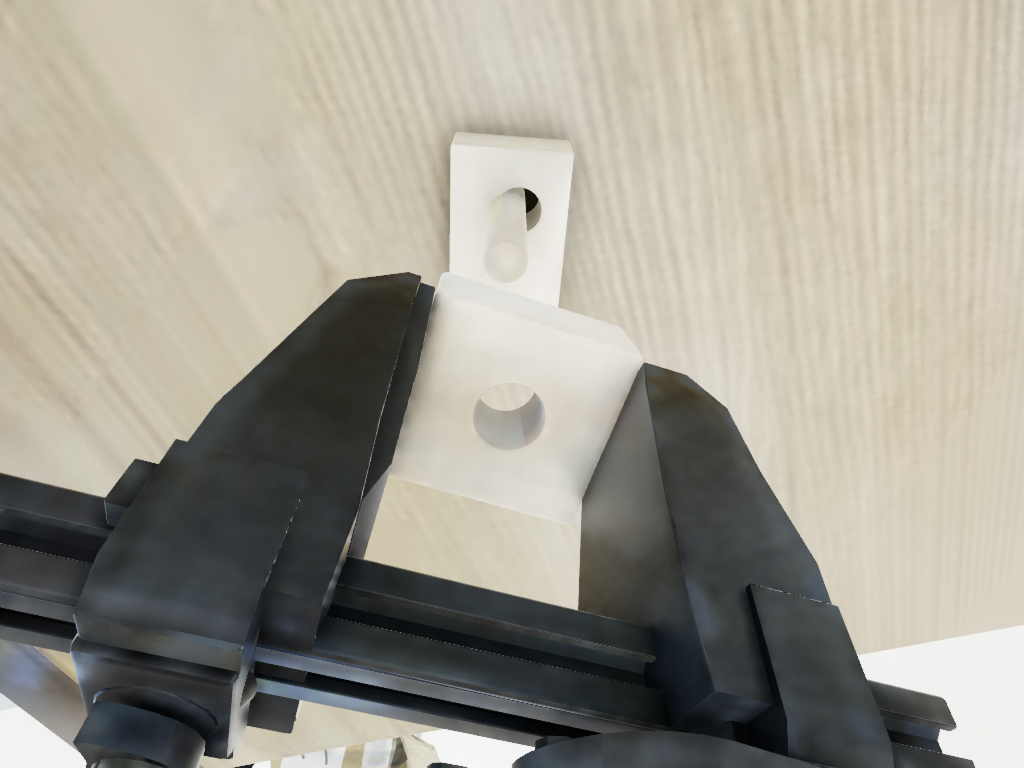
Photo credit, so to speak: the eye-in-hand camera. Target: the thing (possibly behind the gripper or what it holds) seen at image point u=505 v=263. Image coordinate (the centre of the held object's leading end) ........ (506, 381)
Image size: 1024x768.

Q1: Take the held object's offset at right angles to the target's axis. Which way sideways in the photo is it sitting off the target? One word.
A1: right

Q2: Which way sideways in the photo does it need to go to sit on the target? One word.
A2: left

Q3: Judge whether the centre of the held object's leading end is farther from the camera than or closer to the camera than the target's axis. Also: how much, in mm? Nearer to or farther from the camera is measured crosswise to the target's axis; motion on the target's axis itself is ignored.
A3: 7.1 mm farther

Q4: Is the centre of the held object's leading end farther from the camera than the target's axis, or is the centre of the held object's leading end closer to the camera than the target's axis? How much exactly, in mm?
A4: 7.1 mm farther

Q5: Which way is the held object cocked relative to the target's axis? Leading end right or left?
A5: left

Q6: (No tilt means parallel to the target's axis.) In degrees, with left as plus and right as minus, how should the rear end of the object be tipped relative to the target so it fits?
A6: +3°

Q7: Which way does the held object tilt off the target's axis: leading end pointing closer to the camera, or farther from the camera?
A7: farther

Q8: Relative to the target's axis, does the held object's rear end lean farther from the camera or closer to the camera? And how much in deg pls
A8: 12 degrees closer
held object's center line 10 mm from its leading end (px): (508, 404)
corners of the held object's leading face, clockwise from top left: (442, 269), (623, 327), (561, 480), (394, 434)
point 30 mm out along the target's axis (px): (502, 332)
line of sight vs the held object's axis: 20 degrees
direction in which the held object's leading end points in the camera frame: [-0.05, -0.35, 0.94]
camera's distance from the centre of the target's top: 13.3 cm
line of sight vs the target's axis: 22 degrees

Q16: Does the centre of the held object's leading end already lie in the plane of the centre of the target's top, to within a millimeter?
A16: no
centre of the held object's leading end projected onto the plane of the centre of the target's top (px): (508, 295)
